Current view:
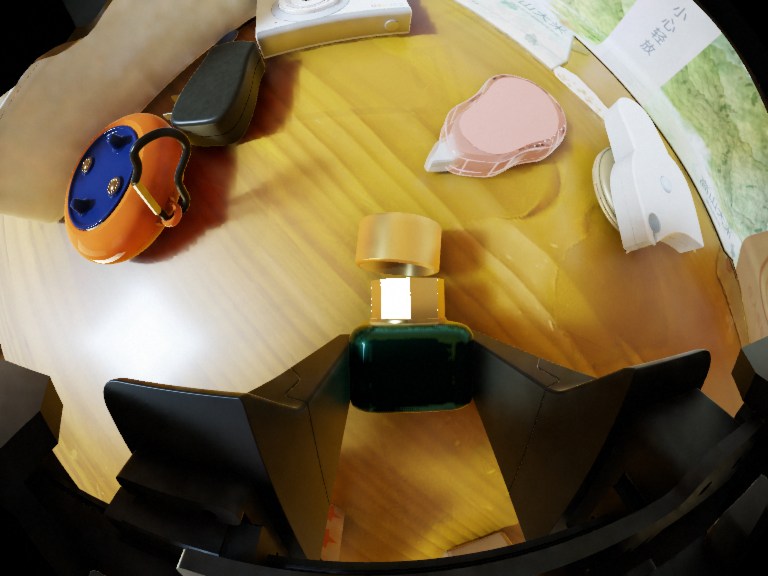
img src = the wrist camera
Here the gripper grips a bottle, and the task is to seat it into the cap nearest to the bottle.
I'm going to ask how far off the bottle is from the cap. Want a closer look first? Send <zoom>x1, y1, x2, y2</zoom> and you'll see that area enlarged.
<zoom>300, 210, 530, 440</zoom>
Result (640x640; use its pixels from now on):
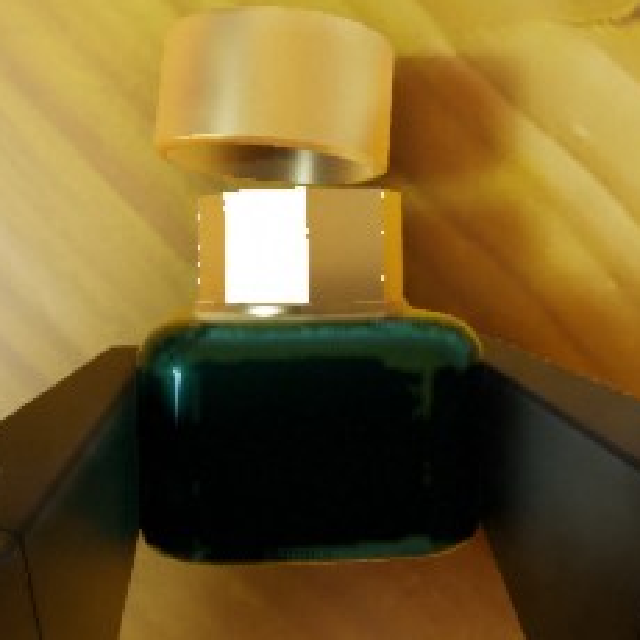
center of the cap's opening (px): (269, 165)
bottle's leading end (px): (299, 192)
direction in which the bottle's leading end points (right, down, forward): [-0.01, -1.00, 0.06]
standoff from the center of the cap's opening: 3.7 mm
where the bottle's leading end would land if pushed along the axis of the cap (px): (302, 163)
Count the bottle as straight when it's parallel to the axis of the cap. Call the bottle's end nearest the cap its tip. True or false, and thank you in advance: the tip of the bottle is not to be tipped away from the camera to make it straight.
False
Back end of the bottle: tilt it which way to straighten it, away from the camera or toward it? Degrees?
Toward the camera, 3°
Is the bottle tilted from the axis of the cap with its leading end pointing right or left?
left
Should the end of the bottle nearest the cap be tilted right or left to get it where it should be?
right
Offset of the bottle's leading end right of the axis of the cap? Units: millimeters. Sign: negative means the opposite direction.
4.2
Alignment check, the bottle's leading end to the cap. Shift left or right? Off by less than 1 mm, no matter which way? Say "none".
left
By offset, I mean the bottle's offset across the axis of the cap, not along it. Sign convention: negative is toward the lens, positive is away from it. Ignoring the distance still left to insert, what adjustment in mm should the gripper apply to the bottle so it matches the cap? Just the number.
3.5
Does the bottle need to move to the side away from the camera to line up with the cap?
Yes
